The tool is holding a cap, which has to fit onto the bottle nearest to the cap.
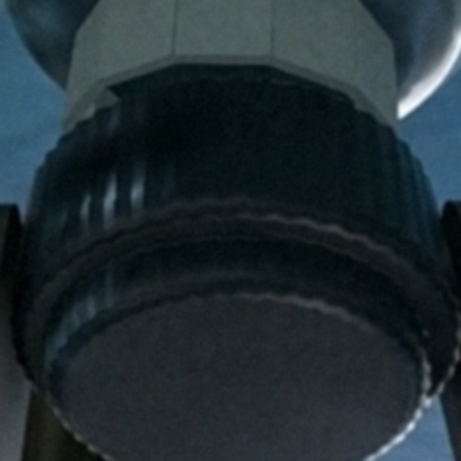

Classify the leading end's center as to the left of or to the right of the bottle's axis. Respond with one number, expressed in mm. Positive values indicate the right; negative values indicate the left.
0.1

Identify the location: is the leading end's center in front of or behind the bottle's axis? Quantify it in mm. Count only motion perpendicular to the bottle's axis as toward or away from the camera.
behind, 1.6 mm

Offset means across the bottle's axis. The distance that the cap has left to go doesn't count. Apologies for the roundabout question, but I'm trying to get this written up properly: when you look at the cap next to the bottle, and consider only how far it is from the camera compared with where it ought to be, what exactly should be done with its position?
Move it closer to the camera

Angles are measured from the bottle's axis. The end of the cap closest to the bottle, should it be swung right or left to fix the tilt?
It should be swung right.

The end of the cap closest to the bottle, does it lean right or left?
It leans left.

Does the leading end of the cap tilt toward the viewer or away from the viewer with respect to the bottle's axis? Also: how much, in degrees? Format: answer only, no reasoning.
away, 12°

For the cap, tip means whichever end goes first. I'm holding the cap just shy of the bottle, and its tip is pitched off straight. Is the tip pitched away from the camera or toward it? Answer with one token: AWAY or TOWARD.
AWAY
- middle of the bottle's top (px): (228, 154)
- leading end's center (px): (226, 222)
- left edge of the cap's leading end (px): (26, 220)
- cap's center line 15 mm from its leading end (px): (234, 350)
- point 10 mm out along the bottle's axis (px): (224, 239)
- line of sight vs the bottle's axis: 58°
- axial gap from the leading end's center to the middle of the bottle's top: 7.2 mm
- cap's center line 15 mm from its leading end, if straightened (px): (219, 366)
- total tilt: 13°
